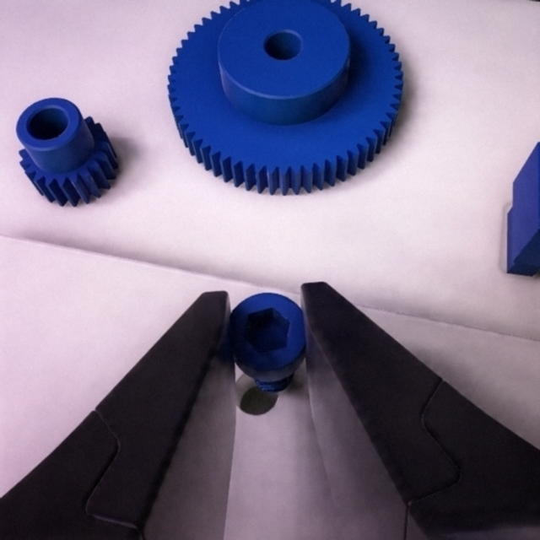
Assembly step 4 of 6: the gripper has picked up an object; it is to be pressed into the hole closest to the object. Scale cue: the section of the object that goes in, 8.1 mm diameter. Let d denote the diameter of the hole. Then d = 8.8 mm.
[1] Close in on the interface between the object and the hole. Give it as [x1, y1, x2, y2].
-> [210, 320, 340, 450]
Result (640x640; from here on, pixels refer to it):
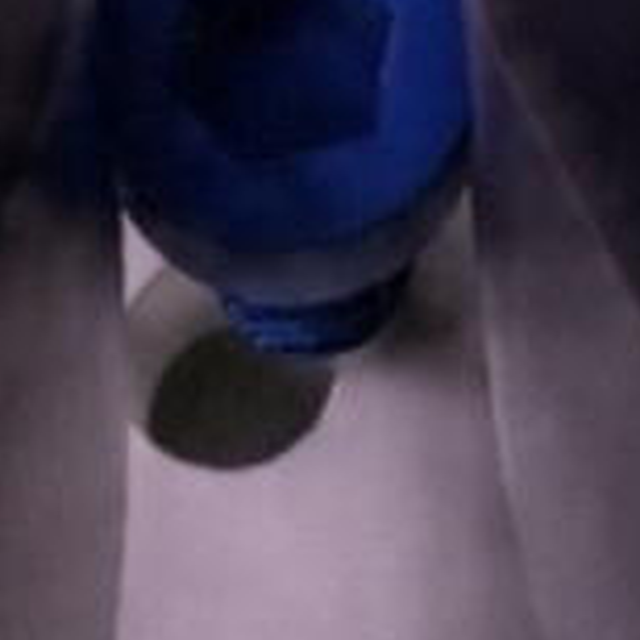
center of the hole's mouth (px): (227, 355)
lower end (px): (311, 258)
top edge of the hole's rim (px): (228, 247)
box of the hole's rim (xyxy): [118, 247, 337, 467]
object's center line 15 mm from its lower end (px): (296, 161)
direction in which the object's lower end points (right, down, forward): [0.04, 0.39, 0.92]
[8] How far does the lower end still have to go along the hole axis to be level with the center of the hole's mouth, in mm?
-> Can't tell exactly from nearly end-on: about 0 to 11 mm. A look from the side would help.
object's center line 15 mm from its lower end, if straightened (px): (295, 153)
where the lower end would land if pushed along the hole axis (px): (314, 279)
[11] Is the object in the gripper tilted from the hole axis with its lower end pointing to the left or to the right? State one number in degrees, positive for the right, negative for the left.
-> 0
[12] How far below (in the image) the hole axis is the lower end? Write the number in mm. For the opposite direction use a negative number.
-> -3.1
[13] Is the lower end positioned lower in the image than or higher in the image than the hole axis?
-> higher
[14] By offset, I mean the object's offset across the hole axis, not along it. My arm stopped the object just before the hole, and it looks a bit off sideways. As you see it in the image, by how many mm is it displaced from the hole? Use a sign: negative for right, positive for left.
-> -3.5 mm
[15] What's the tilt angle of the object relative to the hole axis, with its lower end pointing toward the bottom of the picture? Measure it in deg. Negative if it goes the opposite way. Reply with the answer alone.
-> -1
